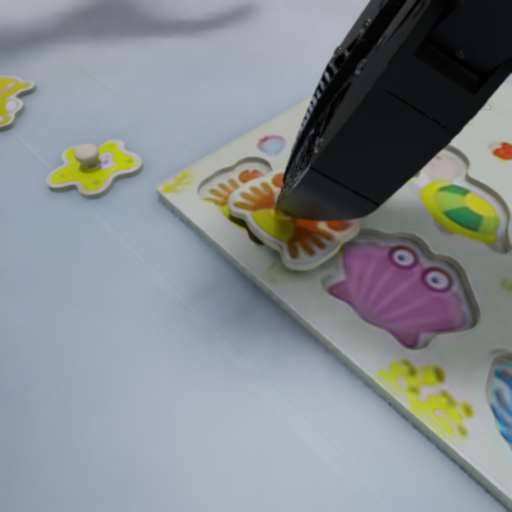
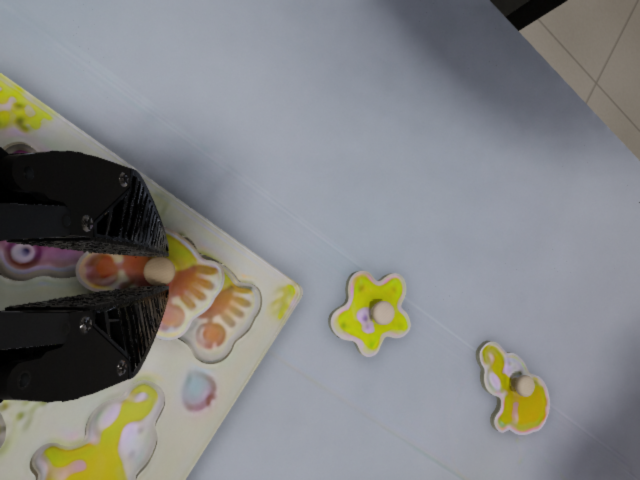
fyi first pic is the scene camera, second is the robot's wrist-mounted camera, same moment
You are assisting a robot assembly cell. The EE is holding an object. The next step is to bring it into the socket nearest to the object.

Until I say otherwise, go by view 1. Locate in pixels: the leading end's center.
(292, 216)
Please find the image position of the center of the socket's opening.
(258, 195)
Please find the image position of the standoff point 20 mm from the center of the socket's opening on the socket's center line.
(257, 164)
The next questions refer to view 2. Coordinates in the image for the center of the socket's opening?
(195, 301)
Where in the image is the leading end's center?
(153, 273)
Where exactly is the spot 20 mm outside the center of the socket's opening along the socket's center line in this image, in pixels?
(200, 304)
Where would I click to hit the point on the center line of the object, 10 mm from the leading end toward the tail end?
(154, 274)
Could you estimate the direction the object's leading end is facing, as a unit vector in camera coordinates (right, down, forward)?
[-0.36, 0.05, 0.93]
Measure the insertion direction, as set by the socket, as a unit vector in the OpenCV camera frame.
[-0.36, 0.05, 0.93]
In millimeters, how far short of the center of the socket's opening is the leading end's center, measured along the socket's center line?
2.7 mm
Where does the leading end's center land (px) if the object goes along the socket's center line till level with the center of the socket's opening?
(153, 273)
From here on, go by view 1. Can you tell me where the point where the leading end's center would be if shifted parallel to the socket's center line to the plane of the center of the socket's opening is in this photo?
(291, 220)
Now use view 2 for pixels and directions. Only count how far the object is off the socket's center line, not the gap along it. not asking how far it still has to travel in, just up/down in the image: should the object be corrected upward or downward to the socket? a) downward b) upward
a
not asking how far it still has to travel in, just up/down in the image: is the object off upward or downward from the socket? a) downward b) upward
b
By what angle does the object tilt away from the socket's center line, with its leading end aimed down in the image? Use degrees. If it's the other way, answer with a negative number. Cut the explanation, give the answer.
0.0
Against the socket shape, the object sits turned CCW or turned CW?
CW
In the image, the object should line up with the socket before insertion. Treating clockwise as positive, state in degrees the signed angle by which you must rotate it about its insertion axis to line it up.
-2.5°
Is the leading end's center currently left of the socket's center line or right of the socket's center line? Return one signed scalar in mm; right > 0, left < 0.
-19.3
